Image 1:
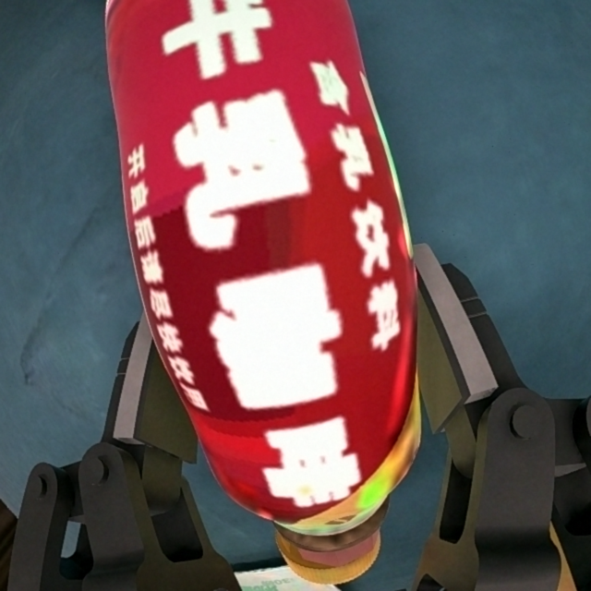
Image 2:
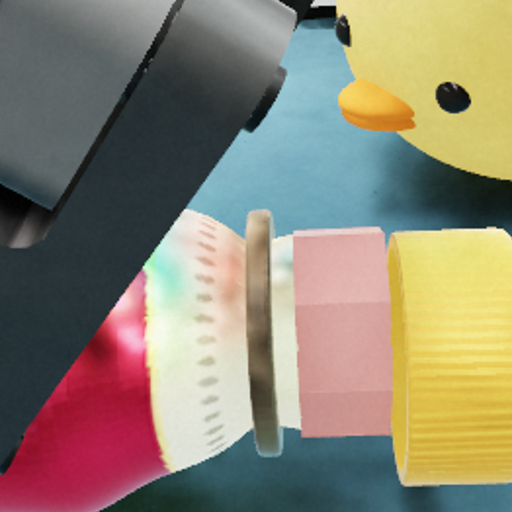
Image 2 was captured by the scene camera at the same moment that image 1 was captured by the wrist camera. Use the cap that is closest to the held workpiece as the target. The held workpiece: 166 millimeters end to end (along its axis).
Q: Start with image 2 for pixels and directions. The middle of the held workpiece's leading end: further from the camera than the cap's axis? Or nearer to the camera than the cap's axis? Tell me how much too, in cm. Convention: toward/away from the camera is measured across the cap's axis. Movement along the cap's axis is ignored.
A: further, 0.13 cm
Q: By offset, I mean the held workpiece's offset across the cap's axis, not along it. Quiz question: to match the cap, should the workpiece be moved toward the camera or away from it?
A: Toward it
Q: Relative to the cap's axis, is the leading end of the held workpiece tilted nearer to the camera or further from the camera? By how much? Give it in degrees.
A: nearer, 1°
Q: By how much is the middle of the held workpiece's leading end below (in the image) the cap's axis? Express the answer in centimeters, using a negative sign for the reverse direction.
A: -0.45
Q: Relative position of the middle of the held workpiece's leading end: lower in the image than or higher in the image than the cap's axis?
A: higher
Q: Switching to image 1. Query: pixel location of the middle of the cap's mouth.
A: [326, 525]
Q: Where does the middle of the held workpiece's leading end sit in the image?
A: [336, 529]
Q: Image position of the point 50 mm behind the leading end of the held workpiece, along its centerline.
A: [310, 422]
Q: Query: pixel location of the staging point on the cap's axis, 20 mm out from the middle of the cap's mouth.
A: [316, 493]
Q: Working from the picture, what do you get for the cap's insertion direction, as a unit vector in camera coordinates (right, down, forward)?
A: [0.21, 0.95, 0.22]
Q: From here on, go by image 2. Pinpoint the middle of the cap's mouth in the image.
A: [395, 358]
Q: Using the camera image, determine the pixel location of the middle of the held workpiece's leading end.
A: [384, 328]
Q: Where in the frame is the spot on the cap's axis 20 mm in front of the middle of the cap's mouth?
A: [259, 362]
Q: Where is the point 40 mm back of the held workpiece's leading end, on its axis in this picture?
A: [117, 339]
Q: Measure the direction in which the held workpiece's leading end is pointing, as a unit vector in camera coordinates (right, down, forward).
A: [1.00, -0.04, -0.08]
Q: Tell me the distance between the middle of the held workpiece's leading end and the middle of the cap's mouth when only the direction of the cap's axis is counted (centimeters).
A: 0.13 cm
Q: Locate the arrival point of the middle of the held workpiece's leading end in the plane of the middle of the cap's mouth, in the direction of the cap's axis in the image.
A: [393, 327]
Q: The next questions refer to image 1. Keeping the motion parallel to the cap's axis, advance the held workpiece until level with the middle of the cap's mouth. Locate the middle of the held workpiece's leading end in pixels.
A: [336, 531]
